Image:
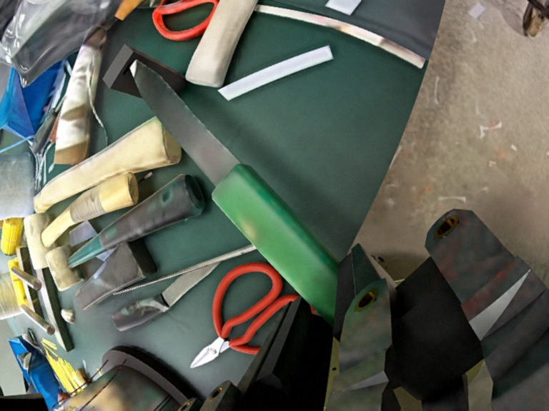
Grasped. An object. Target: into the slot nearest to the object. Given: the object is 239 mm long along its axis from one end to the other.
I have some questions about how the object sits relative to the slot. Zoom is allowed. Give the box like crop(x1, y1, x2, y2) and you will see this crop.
crop(90, 20, 190, 120)
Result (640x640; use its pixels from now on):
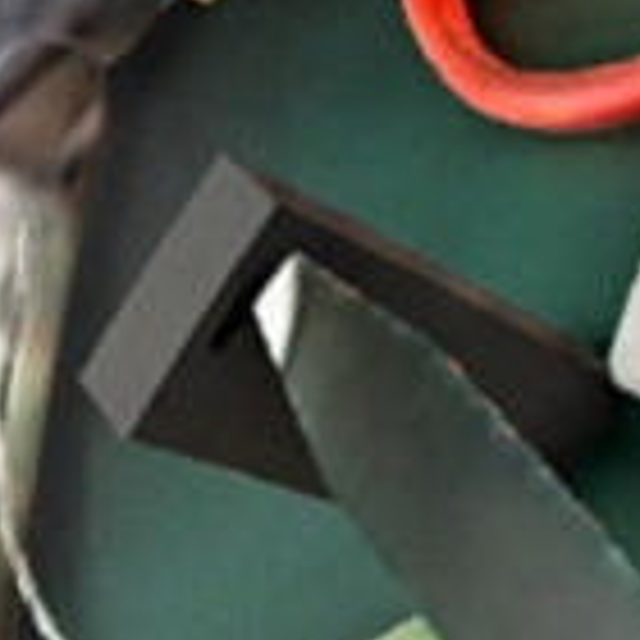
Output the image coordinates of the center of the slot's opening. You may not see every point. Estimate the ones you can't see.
(242, 307)
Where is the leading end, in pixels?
(277, 282)
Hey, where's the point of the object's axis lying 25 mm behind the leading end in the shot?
(361, 374)
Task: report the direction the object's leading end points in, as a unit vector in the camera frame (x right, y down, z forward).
[-0.68, -0.71, 0.18]
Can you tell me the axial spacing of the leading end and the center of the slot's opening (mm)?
2.7
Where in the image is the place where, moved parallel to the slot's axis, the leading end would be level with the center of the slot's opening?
(268, 272)
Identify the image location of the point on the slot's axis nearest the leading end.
(251, 317)
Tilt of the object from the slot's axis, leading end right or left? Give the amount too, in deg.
1° right
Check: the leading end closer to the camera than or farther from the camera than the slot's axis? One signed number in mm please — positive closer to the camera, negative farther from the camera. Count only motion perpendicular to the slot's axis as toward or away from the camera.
+1.1
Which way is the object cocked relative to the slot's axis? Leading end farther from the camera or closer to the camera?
farther
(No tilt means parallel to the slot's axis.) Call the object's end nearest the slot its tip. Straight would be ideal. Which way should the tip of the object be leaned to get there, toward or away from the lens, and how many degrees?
Toward the lens, 3°
